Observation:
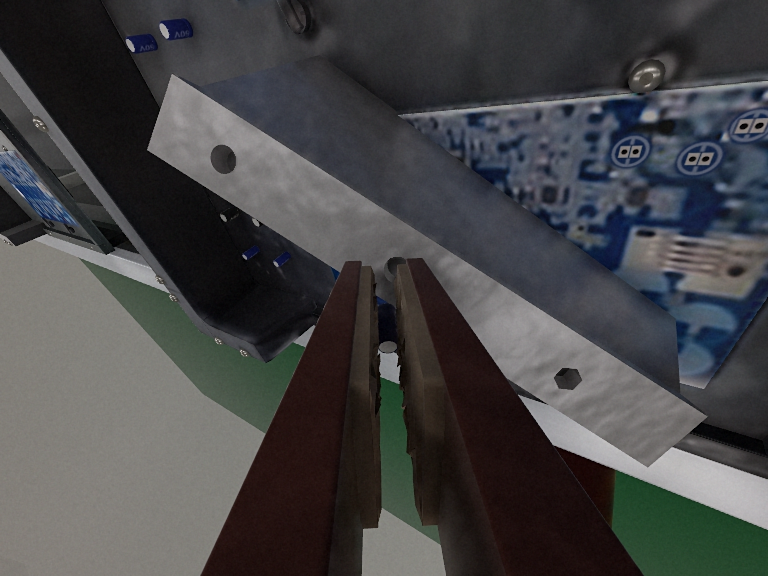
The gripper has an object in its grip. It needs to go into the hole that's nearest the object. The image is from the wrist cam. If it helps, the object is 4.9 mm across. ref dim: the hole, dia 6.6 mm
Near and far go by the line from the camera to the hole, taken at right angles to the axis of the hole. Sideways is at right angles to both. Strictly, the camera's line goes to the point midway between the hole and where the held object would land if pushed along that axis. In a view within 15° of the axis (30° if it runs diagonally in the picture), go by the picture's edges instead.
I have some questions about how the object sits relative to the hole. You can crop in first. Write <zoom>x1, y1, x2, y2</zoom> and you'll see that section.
<zoom>310, 240, 440, 370</zoom>
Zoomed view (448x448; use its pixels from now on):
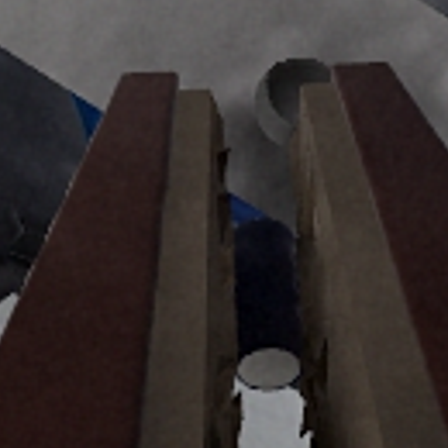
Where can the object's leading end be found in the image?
[261, 239]
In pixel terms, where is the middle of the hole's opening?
[301, 104]
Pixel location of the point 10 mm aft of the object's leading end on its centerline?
[268, 357]
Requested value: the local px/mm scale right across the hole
14.4
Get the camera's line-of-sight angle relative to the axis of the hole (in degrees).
13 degrees
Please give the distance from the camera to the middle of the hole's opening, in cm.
7.8 cm
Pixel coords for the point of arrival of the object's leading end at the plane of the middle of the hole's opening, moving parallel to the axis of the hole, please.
[272, 213]
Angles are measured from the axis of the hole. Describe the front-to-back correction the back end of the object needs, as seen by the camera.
Leaning toward the camera
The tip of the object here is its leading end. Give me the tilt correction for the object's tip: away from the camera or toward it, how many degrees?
Away from the camera, 21°
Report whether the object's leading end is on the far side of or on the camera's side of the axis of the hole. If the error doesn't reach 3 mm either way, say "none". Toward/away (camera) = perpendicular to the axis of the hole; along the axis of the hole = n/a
far side
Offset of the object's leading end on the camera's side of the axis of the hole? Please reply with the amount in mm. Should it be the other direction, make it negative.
-8.1
